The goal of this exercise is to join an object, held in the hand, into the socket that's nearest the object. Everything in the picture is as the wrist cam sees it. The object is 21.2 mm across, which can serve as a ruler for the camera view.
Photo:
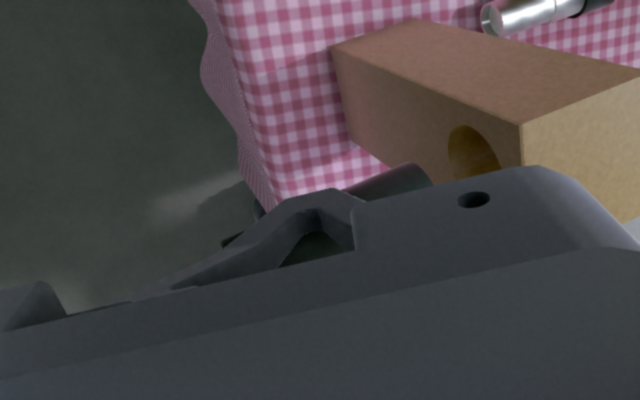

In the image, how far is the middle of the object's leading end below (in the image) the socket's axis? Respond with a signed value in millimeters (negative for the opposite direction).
2
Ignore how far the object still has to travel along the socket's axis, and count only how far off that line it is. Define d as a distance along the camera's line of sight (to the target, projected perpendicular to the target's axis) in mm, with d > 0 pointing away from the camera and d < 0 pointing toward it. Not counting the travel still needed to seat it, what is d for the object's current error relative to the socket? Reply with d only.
-3
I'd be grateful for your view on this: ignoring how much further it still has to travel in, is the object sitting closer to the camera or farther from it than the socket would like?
closer
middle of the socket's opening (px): (474, 169)
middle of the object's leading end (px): (422, 198)
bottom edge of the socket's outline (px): (494, 213)
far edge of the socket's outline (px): (455, 178)
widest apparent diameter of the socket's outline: 95 px
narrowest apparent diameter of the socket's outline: 46 px
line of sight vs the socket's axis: 61.9°
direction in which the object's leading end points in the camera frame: [0.90, -0.38, 0.23]
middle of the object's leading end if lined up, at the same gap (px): (415, 194)
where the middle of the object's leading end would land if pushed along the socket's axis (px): (482, 173)
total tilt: 1.1°
